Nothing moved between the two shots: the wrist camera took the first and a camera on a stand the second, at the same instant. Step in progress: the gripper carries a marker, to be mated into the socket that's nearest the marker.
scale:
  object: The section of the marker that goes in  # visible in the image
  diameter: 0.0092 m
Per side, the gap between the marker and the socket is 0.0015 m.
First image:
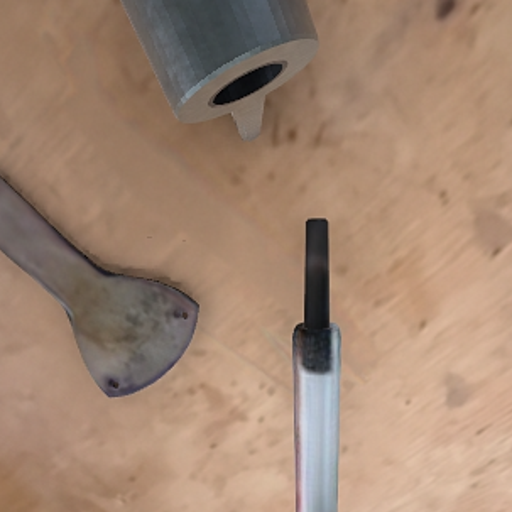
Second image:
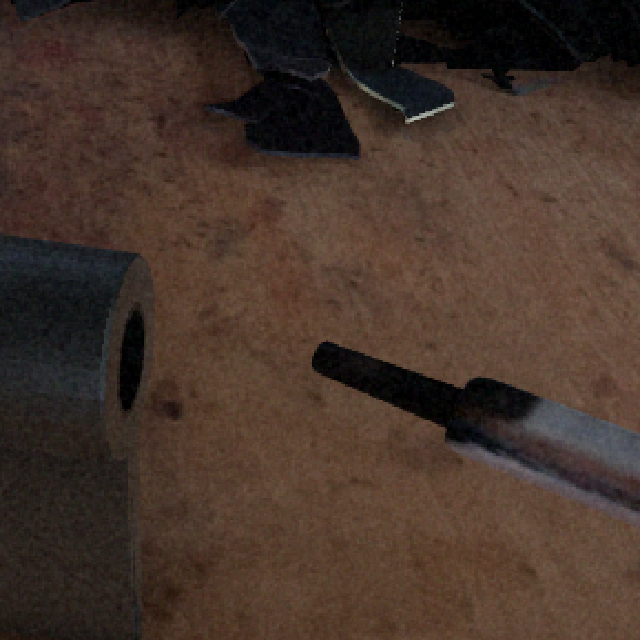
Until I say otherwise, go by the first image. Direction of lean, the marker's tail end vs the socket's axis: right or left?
Left

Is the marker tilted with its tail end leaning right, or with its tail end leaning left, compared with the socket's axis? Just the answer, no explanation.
Left

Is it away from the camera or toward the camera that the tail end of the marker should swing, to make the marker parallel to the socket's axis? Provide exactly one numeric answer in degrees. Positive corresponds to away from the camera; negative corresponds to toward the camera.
+2.0

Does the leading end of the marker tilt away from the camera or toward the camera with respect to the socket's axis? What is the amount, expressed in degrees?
2.0° away

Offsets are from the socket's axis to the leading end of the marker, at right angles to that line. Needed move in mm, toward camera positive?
-3 mm

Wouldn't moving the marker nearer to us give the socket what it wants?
No

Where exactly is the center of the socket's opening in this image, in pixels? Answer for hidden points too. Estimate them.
(247, 85)

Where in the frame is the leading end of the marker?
(317, 218)

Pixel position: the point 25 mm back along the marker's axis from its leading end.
(316, 359)

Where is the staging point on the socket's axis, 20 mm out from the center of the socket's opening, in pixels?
(298, 210)

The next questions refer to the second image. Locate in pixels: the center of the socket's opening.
(132, 360)

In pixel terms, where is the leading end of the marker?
(317, 355)

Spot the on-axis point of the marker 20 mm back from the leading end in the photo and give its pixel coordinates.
(471, 415)

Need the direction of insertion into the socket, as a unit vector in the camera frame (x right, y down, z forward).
[-0.99, -0.15, 0.02]

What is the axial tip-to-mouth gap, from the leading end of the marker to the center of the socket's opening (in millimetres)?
22

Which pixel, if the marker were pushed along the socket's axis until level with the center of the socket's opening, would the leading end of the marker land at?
(135, 328)

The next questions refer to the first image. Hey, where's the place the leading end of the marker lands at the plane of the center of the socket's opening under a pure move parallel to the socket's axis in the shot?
(260, 72)

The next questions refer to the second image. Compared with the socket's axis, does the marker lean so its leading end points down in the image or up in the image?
Up

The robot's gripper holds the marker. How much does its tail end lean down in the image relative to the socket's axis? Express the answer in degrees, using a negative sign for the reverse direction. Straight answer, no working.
+12.4
